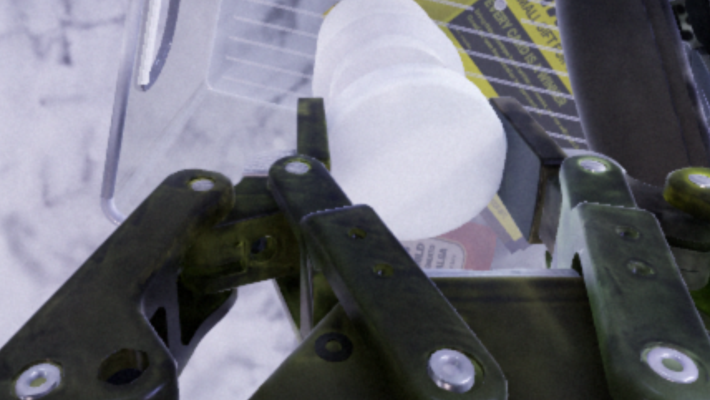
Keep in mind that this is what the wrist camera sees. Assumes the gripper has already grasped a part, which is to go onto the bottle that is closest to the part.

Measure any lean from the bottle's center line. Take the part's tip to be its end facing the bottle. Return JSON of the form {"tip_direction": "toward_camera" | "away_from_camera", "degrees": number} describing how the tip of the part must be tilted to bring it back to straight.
{"tip_direction": "away_from_camera", "degrees": 10}
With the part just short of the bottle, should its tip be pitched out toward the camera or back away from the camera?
Back away from the camera
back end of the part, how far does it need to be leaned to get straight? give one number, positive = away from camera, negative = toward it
-10°
